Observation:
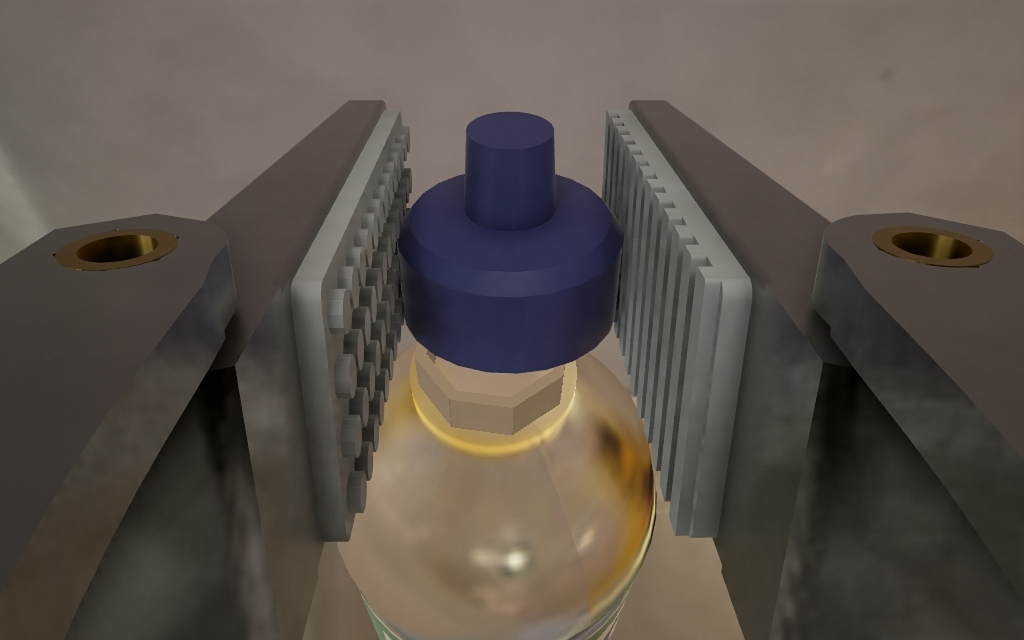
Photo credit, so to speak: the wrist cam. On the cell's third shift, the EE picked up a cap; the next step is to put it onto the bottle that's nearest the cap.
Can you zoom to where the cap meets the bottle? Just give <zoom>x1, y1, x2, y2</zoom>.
<zoom>350, 70, 750, 470</zoom>
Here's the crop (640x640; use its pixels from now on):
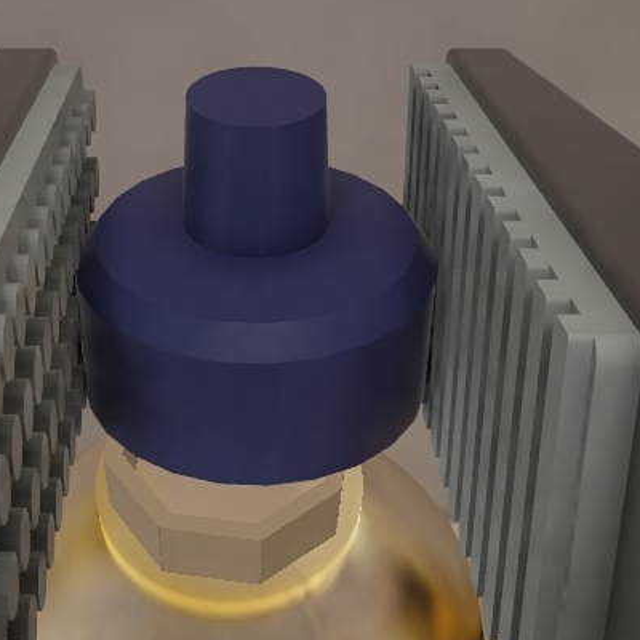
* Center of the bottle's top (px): (230, 432)
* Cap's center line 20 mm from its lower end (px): (256, 124)
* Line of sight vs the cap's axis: 53 degrees
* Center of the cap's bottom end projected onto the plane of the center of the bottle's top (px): (254, 430)
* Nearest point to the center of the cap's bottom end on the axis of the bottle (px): (229, 375)
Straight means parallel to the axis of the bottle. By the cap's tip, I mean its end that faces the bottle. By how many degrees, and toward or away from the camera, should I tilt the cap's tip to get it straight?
16 degrees, away from the camera.
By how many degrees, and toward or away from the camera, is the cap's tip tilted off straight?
16 degrees, toward the camera.
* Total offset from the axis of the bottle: 1.9 mm
